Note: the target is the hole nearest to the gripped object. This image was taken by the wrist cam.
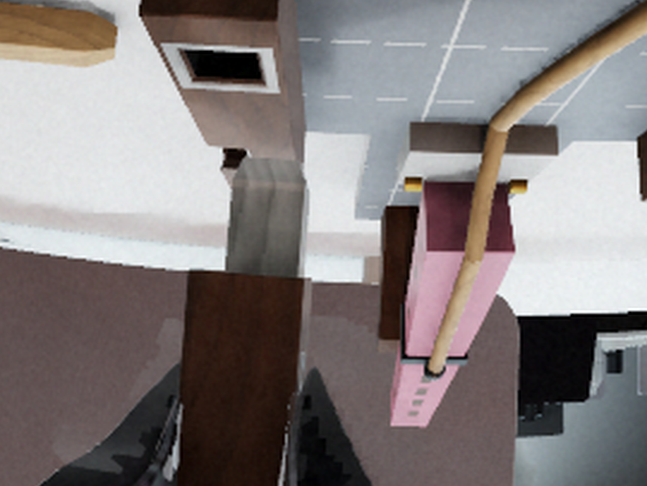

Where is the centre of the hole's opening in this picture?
[223, 69]
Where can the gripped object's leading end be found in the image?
[274, 163]
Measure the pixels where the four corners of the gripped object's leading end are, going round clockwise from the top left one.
[240, 155], [302, 159], [306, 170], [250, 166]
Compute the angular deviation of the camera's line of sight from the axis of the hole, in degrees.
69 deg
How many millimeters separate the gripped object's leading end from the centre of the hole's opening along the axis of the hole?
13.1 mm
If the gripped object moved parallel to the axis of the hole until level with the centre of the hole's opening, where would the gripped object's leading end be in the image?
[281, 78]
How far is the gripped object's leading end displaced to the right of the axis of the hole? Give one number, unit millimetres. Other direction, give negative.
8.7
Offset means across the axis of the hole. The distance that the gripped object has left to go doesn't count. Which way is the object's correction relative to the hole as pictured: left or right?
Left
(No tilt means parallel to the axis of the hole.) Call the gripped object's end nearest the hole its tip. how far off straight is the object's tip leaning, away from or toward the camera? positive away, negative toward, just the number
-6°
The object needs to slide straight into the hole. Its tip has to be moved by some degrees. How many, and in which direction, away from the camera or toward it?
6 degrees, away from the camera.
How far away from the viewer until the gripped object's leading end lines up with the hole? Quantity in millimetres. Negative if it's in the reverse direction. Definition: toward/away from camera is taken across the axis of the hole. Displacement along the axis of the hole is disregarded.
-1.2
